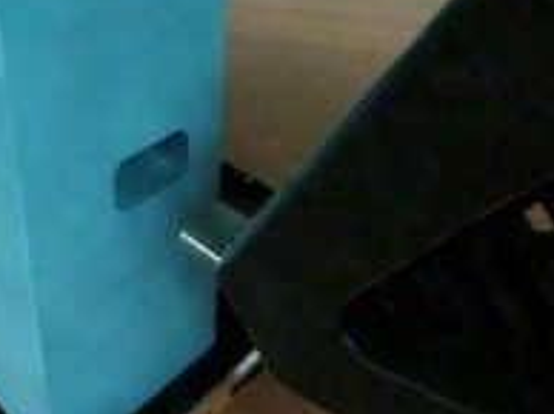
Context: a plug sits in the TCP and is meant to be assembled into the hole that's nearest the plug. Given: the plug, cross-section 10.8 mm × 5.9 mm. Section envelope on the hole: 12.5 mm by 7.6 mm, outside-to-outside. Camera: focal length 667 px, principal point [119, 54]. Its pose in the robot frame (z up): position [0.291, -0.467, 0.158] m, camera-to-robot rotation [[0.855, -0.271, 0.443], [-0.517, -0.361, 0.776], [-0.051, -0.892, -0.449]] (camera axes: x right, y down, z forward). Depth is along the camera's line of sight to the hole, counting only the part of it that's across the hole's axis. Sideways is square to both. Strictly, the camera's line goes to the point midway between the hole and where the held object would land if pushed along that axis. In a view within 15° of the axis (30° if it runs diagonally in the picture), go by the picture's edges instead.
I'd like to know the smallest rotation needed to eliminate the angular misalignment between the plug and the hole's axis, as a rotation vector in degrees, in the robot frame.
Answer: [-7, -1, -6]
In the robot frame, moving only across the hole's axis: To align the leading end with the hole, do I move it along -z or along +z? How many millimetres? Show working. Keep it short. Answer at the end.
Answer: Move down in the image ≈ -2.2 mm, along [-0.74, -0.13, -0.66]
Move farther from the camera ≈ -5.2 mm, along [0.65, 0.11, -0.75]
z: -2.2 × -0.66 + -5.2 × -0.75 = 5.4 mm
Final answer: +z, 5.4 mm
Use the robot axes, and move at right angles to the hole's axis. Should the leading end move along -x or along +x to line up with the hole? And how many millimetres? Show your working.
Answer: Move down in the image ≈ -2.2 mm, along [-0.74, -0.13, -0.66]
Move farther from the camera ≈ -5.2 mm, along [0.65, 0.11, -0.75]
x: -2.2 × -0.74 + -5.2 × 0.65 = -1.8 mm
Final answer: -x, 1.8 mm
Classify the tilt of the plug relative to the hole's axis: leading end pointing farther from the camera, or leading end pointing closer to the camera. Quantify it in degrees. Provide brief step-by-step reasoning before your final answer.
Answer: Leading end at [198, 221]
10 mm back along its center line: [268, 267]
If it were straight, that would be at [264, 264]
The difference has a component of 6.5 px farther from the camera
At about 3.96 px/mm, that's 6.5 / 3.96 = 1.6 mm
Its tail end leans asin(1.6 / 10) = 9° that way, so its leading end points closer to the camera
Final answer: closer, 9°
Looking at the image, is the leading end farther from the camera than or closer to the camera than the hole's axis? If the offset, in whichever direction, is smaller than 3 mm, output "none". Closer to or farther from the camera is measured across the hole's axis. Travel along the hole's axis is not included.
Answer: farther
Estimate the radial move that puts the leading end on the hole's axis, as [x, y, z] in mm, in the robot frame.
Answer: [-1.8, -0.3, 5.4]
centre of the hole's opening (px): [152, 170]
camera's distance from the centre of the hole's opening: 8.3 cm
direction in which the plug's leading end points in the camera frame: [-0.73, -0.38, 0.56]
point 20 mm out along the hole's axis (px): [287, 255]
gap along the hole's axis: 5.9 mm
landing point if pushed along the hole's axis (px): [164, 198]
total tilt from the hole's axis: 9°
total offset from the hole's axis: 5.7 mm
